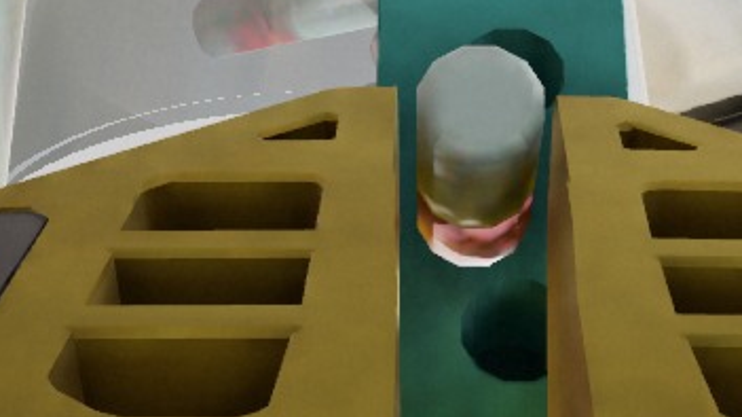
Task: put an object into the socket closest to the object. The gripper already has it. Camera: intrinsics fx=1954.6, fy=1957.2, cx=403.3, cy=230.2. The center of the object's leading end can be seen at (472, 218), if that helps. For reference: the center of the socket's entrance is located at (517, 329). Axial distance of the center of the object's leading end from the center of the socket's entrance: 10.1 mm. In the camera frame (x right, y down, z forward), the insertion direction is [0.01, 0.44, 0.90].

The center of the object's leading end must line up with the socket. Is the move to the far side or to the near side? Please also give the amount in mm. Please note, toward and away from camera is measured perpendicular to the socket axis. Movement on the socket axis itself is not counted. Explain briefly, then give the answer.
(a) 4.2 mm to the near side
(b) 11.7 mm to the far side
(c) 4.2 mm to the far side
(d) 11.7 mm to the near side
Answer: Leading end at (472, 218), socket at (517, 329)
Gap along the axis ≈ 10.1 mm
Pushed straight in, it lands at (469, 275)
Its miss has a component of 49.6 px to the far side
Scale that way ≈ 11.69 px/mm
Offset = 49.6 / 11.69 = 4.2 mm
=> a

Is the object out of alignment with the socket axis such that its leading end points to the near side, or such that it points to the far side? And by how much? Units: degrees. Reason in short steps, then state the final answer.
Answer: Leading end at (472, 218)
20 mm back along its center line: (479, 113)
If it were straight, that would be at (480, 81)
The difference has a component of 30.9 px to the near side
At about 13.44 px/mm, that's 30.9 / 13.44 = 2.3 mm
Its tail end leans asin(2.3 / 20) = 7° that way, so its leading end points to the far side
=> Far side, 7 degrees

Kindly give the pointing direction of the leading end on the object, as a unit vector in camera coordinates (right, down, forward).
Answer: [0.01, 0.33, 0.94]
